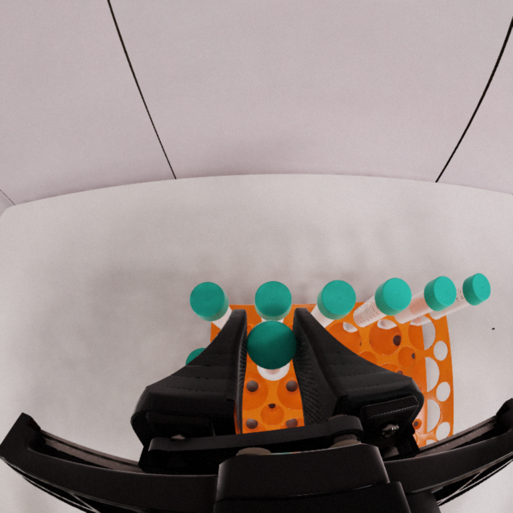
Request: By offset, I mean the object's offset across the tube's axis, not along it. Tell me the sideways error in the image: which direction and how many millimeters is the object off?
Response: Left, 1.3 mm

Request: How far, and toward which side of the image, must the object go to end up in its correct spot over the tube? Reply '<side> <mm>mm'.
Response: right 1.3mm

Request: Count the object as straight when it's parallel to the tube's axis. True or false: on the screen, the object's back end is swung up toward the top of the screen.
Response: False

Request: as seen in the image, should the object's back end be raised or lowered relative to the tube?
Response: it should be raised.

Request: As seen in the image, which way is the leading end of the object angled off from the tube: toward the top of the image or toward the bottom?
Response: top

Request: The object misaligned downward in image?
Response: No
